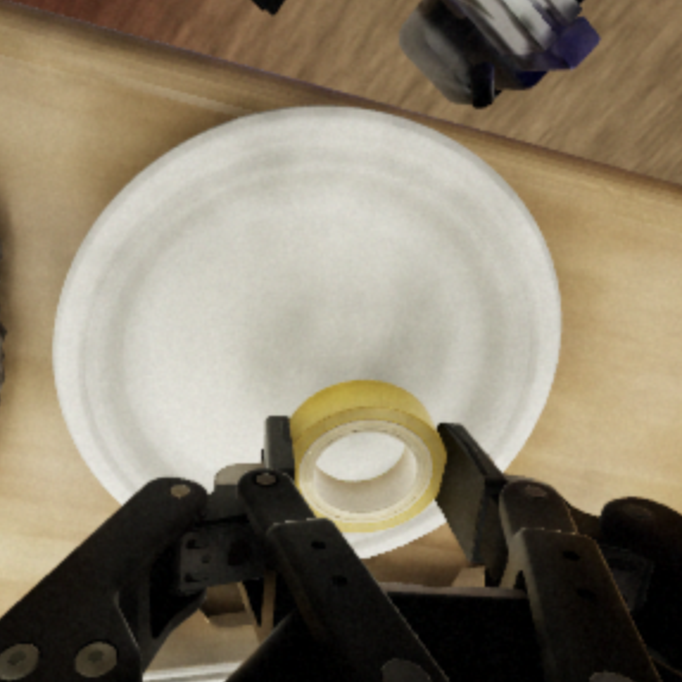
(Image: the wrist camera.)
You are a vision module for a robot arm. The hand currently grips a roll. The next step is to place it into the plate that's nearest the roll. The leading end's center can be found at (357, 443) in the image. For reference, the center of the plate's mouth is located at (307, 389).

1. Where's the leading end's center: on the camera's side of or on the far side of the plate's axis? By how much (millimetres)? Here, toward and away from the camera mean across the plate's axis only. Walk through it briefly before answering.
Leading end at (357, 443), plate at (307, 389)
Gap along the axis ≈ 10.1 mm
Pushed straight in, it lands at (350, 425)
Its miss has a component of 47.5 px away from the camera
Scale that way ≈ 2.75 px/mm
Offset = 47.5 / 2.75 = 17.3 mm
Answer: far side, 17.3 mm
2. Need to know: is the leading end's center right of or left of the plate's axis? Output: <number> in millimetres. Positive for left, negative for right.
-9.1
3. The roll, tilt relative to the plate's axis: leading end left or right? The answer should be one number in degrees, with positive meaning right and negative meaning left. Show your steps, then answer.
Leading end at (357, 443)
10 mm back along its center line: (362, 464)
If it were straight, that would be at (364, 463)
The difference has a component of 2.3 px left
At about 3.56 px/mm, that's 2.3 / 3.56 = 0.6 mm
Its rear end leans asin(0.6 / 10) = 3° that way, so its leading end points right
Answer: +3
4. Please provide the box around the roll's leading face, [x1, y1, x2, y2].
[282, 378, 433, 500]
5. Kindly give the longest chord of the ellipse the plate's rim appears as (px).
464 px
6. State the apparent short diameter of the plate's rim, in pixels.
408 px
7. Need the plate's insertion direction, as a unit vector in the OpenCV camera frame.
[-0.02, -0.47, 0.88]
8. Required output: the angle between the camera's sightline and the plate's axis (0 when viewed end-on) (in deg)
29°
